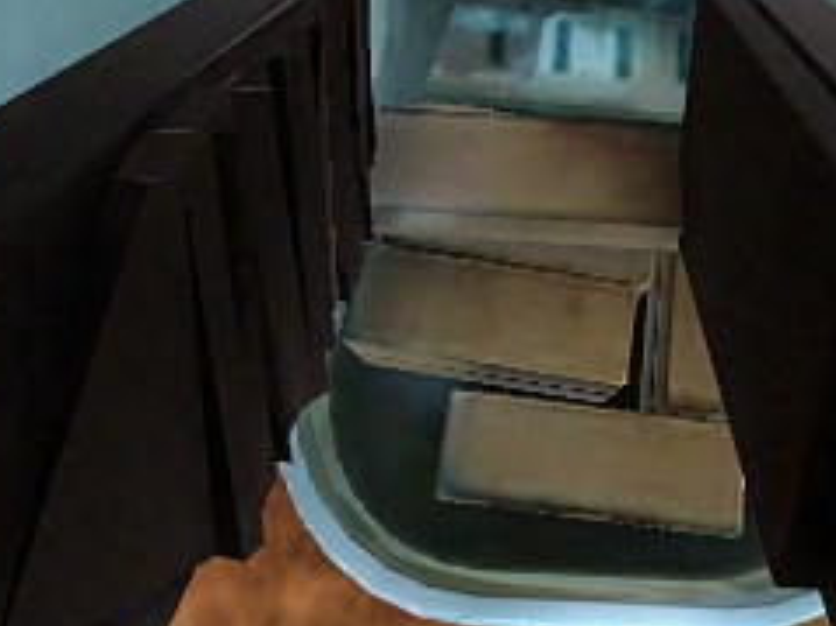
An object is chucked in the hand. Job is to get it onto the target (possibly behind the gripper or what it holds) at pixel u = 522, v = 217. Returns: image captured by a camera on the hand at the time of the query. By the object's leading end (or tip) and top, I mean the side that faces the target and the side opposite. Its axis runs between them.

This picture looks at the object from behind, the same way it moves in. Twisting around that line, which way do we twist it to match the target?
Clockwise.
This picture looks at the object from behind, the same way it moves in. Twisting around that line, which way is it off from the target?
Counterclockwise.
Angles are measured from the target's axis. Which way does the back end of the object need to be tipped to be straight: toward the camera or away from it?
The back end needs to be tipped toward the camera.
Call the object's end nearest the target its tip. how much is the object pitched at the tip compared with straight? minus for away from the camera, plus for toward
+5°
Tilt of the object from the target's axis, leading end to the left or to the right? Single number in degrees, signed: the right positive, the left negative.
1
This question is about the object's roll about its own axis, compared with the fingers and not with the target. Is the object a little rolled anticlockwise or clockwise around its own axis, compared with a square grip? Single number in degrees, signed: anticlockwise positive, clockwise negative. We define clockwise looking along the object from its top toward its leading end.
-2
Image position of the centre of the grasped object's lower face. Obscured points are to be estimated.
[528, 190]
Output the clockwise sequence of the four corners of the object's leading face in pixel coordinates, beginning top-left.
[387, 134], [674, 152], [677, 250], [371, 232]
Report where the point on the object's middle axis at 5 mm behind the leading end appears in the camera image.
[529, 171]
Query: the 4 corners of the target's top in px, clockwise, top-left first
[398, 150], [663, 194], [653, 287], [375, 241]
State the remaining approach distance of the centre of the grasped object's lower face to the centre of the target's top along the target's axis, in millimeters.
8.6 mm
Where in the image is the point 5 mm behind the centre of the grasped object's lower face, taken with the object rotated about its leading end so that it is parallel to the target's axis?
[530, 175]
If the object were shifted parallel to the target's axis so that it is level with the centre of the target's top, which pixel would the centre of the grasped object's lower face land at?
[526, 214]
